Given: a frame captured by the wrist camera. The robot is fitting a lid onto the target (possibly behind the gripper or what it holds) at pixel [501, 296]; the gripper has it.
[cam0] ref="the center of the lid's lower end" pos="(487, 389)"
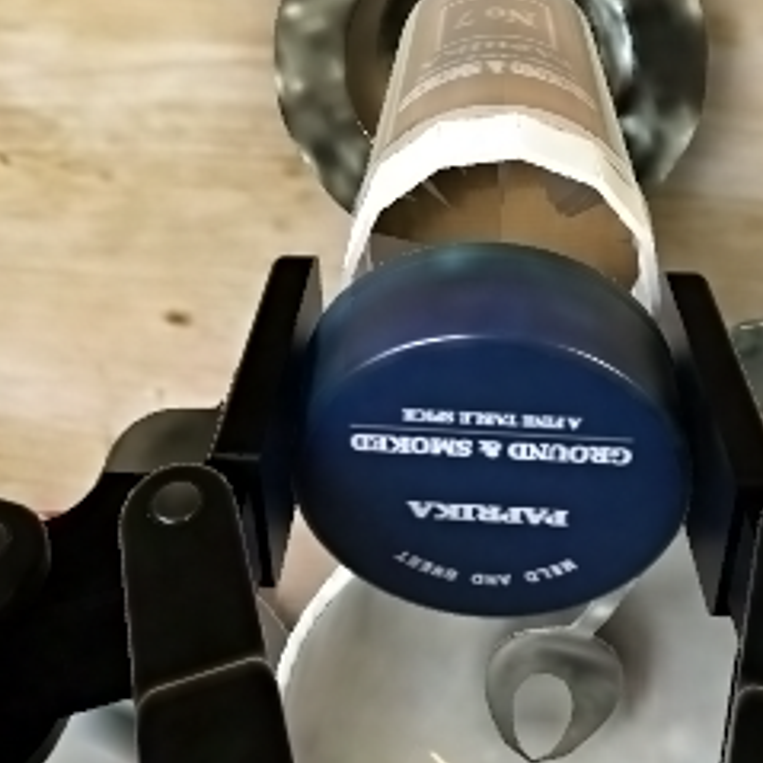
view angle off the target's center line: 32 deg
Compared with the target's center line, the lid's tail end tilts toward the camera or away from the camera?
away
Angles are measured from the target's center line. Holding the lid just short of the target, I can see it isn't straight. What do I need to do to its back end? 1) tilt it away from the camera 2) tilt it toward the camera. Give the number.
2
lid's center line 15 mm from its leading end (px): (488, 483)
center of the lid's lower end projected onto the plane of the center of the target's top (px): (486, 361)
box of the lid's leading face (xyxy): [303, 240, 676, 518]
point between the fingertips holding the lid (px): (487, 299)
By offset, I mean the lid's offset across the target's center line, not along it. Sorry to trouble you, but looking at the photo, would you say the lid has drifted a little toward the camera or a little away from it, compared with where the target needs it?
away
